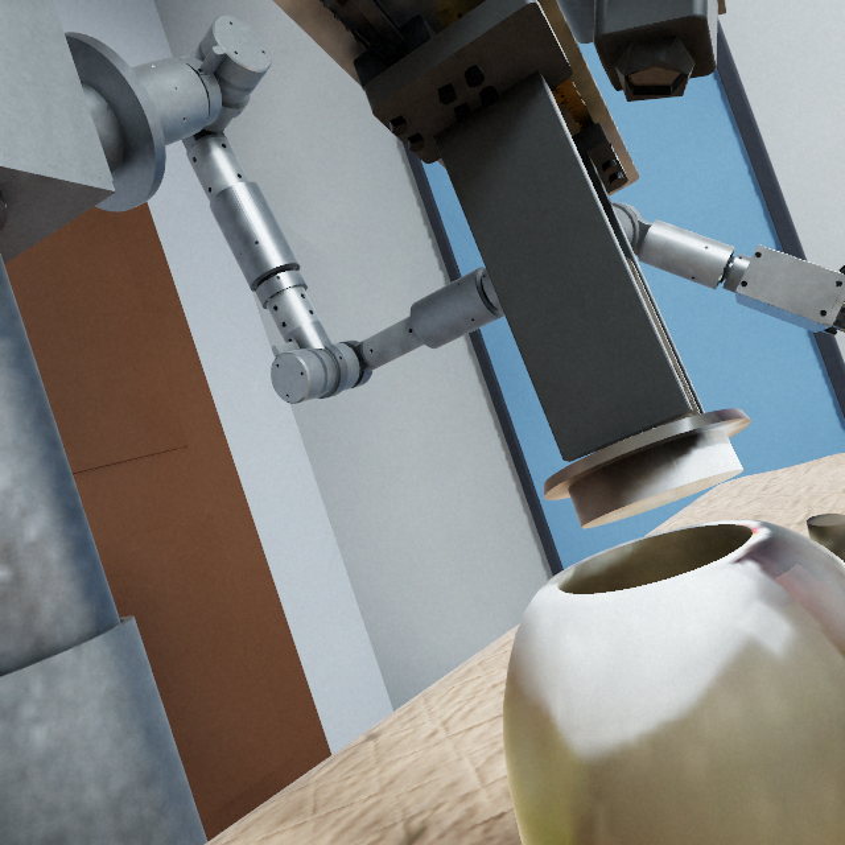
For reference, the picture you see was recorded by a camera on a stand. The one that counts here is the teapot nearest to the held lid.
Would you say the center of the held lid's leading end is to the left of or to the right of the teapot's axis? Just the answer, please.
Right
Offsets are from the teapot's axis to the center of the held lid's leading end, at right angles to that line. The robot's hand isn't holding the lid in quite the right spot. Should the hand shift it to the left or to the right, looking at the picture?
It should shift it to the left.
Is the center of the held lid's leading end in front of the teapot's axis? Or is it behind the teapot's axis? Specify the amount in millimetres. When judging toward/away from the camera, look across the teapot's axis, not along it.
9.1 mm behind
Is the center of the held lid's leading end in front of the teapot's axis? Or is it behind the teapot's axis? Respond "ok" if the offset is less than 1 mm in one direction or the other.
Behind
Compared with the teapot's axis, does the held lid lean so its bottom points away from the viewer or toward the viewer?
Toward
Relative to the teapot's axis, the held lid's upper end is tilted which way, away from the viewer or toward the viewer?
Away
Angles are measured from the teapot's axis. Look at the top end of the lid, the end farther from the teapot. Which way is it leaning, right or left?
Left
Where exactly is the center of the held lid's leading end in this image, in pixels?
(660, 500)
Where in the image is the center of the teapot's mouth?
(651, 557)
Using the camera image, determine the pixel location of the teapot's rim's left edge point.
(556, 584)
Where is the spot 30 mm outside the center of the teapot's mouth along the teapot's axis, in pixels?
(601, 417)
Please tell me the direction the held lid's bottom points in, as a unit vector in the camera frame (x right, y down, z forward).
[0.31, 0.91, -0.27]
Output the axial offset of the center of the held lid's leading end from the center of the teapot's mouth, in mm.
9.0
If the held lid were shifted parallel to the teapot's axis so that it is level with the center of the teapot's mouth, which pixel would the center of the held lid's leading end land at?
(674, 540)
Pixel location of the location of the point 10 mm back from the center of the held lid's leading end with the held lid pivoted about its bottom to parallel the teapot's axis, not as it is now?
(644, 455)
